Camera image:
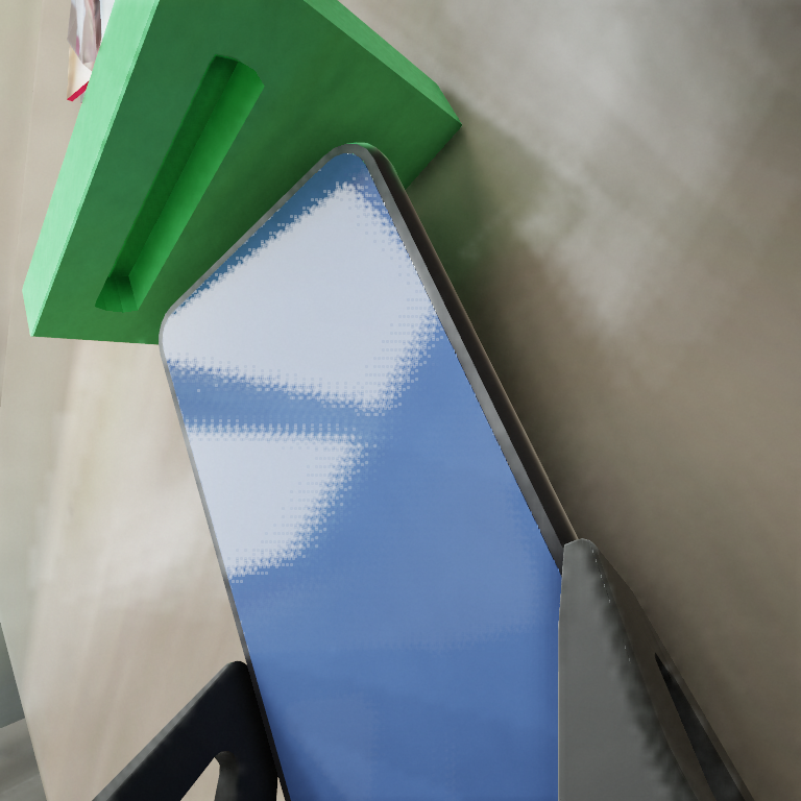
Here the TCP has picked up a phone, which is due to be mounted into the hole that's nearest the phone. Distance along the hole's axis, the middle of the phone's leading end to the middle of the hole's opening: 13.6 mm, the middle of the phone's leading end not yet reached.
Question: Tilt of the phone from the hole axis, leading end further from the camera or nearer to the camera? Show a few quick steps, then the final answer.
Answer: If it were straight, the phone would be seen about 49° from end-on
It's seen about 51° from end-on
Its rear end leans 51 - 49 = 2° further from the camera, so its leading end points nearer to the camera
So: nearer
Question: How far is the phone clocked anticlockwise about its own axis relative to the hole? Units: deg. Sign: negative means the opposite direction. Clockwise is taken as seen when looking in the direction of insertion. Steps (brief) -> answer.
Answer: Across its leading end, its midline runs from (172, 317) to (356, 141)
Matched to the hole, that would run from (193, 320) to (336, 128)
So it's rolled about 10° clockwise
So: -10
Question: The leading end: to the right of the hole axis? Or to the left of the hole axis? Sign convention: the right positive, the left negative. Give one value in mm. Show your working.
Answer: Leading end at (252, 240), hole at (166, 212)
Gap along the axis ≈ 13.6 mm
Pushed straight in, it lands at (235, 197)
Its miss has a component of 70.8 px to the right
Scale that way ≈ 4.37 px/mm
Offset = 70.8 / 4.37 = 16.2 mm
So: +16.2
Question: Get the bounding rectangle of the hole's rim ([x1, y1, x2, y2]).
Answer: [95, 58, 262, 312]
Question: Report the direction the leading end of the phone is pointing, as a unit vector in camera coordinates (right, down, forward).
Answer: [-0.38, -0.89, 0.27]
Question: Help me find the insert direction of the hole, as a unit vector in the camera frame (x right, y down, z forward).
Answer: [-0.39, -0.87, 0.30]
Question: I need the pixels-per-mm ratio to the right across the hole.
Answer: 4.5
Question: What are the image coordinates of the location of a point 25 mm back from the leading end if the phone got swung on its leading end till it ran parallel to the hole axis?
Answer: (285, 328)
